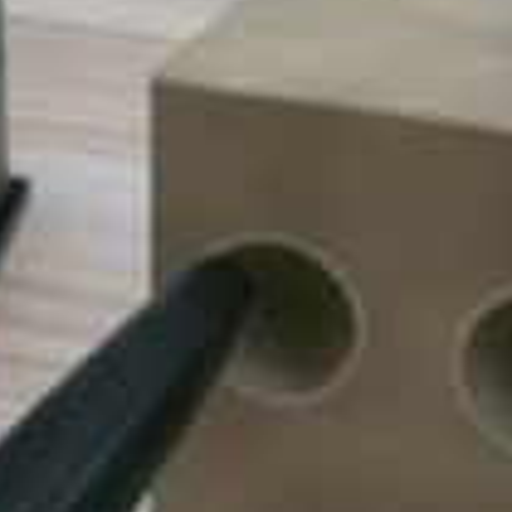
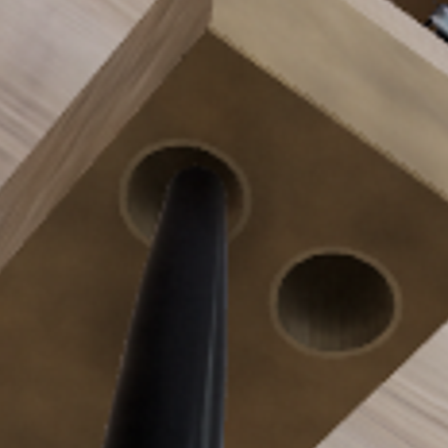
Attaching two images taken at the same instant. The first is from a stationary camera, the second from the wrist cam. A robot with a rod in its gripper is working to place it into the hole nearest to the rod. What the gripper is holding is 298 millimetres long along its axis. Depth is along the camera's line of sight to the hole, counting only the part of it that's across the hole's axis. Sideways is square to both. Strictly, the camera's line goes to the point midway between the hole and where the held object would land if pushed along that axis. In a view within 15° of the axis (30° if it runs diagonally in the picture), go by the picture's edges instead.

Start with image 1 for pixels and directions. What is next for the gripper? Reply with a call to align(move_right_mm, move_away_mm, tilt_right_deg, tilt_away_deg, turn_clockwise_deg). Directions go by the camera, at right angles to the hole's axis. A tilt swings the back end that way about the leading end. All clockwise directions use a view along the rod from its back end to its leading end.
align(5.0, 4.6, 0, 0, 0)
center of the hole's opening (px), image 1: (272, 320)
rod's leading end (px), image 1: (230, 284)
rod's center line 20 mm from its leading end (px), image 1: (139, 395)
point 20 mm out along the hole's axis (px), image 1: (192, 430)
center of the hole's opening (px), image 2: (183, 198)
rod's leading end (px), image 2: (197, 183)
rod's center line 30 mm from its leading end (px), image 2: (176, 338)
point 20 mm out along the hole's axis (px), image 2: (169, 292)
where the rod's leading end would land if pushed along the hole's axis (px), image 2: (200, 157)
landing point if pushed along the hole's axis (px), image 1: (254, 254)
